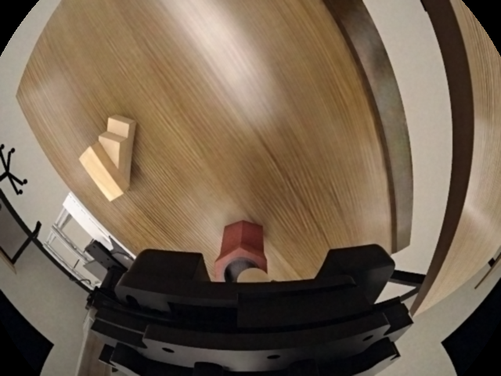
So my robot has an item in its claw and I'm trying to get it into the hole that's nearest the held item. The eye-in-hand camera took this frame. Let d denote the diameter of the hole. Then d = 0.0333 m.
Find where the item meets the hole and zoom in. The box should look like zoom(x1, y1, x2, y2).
zoom(190, 230, 300, 340)
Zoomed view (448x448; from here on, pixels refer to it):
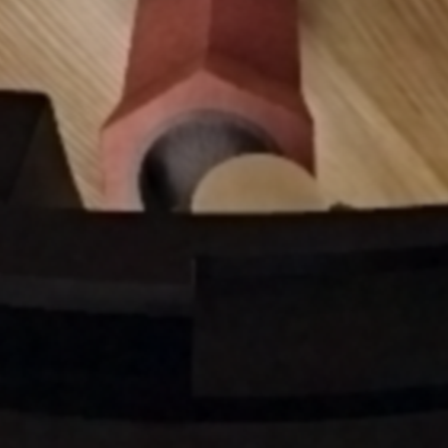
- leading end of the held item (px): (258, 213)
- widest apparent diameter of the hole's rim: 144 px
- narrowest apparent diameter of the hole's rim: 131 px
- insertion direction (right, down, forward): [-0.01, 0.14, 0.99]
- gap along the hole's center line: 12.5 mm
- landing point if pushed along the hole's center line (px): (257, 195)
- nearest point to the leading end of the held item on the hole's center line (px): (207, 204)
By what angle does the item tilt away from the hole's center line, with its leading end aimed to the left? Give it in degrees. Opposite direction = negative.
0.3
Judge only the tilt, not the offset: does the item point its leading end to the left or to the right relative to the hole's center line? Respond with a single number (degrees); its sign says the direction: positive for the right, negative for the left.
-0.3
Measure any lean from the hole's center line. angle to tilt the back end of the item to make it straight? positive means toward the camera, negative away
+7.7°
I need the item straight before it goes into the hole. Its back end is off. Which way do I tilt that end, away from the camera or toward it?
Toward the camera.
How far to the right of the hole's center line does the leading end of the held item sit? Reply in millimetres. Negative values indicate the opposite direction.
11.0
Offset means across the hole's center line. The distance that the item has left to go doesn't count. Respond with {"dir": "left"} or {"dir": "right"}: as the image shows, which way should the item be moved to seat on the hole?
{"dir": "left"}
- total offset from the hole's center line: 11.1 mm
